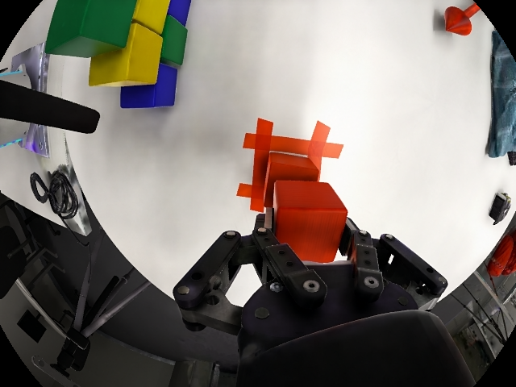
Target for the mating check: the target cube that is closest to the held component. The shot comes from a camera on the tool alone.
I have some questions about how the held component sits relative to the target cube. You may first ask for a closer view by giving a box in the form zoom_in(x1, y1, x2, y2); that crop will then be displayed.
zoom_in(230, 140, 350, 260)
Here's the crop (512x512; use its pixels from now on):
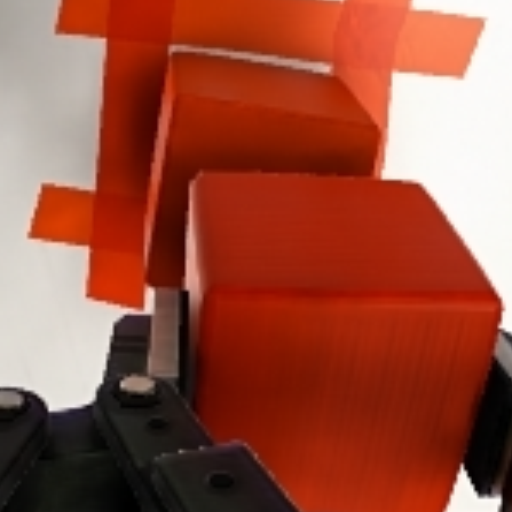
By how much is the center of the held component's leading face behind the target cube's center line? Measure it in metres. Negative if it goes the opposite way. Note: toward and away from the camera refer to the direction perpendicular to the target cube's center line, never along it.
0.0094
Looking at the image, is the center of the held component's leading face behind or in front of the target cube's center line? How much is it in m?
0.0094 m behind
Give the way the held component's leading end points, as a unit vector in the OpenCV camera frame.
[0.06, -0.42, 0.91]
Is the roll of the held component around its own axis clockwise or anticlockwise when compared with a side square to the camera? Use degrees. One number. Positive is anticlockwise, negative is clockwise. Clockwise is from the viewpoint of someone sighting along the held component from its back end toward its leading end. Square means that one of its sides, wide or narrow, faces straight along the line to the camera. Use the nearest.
-20
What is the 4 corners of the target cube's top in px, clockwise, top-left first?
(173, 94), (386, 128), (336, 317), (142, 291)
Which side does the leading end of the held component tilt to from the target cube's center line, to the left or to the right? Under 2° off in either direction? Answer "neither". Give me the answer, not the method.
neither
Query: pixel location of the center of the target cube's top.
(261, 212)
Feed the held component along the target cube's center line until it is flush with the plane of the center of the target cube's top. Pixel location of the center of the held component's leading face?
(288, 243)
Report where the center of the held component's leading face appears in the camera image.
(299, 281)
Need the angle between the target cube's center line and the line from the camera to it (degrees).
24
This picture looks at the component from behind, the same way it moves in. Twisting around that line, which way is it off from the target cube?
Counterclockwise.
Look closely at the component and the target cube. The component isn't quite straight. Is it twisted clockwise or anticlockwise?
anticlockwise
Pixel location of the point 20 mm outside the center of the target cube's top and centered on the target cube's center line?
(270, 250)
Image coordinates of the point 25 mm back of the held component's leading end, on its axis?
(316, 344)
